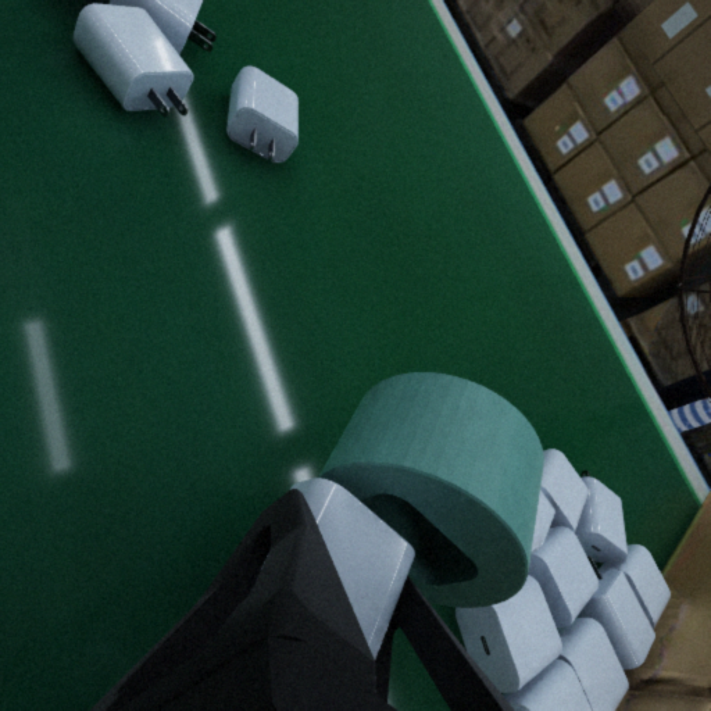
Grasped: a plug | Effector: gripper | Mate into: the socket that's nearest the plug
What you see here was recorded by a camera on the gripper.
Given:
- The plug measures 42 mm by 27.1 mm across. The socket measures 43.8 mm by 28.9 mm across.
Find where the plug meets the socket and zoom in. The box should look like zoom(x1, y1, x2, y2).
zoom(160, 281, 590, 711)
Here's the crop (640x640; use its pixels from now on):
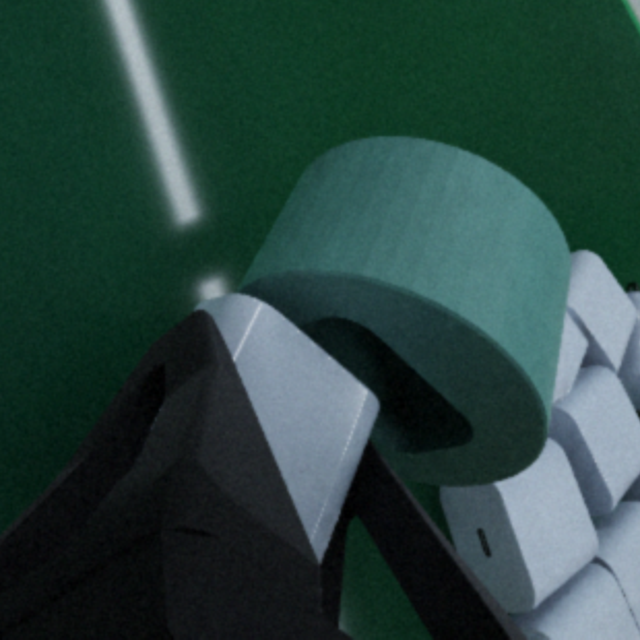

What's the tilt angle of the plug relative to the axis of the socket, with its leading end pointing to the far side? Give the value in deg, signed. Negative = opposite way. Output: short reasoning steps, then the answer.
Leading end at (287, 354)
10 mm back along its center line: (267, 397)
If it were straight, that would be at (269, 395)
The difference has a component of 3.4 px to the far side
At about 2.4 px/mm, that's 3.4 / 2.4 = 1.4 mm
Its tail end leans asin(1.4 / 10) = 8° that way, so its leading end points to the near side
=> -8

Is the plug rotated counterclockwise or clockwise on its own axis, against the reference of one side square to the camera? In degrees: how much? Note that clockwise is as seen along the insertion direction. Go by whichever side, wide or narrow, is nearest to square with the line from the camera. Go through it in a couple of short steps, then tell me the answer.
Across its leading end, its midline runs from (216, 294) to (354, 410)
Square to the camera, that would run from (201, 308) to (377, 402)
So it's rolled about 29° clockwise
=> clockwise, 29 degrees

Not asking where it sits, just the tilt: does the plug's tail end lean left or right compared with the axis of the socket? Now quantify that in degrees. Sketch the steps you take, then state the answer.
Leading end at (287, 354)
10 mm back along its center line: (267, 397)
If it were straight, that would be at (269, 395)
The difference has a component of 1.4 px left
At about 4.96 px/mm, that's 1.4 / 4.96 = 0.3 mm
Its tail end leans asin(0.3 / 10) = 2° that way, so its leading end points right
=> left, 2 degrees

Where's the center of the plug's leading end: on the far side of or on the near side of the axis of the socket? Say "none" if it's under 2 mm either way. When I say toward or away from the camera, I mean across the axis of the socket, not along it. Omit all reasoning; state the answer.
near side

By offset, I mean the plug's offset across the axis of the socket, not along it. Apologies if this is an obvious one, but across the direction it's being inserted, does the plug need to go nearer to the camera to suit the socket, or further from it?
further

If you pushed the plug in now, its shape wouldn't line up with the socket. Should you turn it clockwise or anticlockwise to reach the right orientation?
Turn it anticlockwise.

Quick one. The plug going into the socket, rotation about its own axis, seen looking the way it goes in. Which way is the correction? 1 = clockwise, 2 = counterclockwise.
2

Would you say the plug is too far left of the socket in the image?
Yes

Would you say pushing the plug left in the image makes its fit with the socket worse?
Yes
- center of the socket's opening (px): (372, 389)
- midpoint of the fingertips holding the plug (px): (261, 390)
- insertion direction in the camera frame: [0.37, -0.59, 0.72]
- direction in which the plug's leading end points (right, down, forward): [0.42, -0.67, 0.61]
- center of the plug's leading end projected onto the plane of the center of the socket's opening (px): (294, 339)
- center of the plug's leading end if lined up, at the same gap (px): (367, 405)
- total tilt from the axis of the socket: 8 degrees
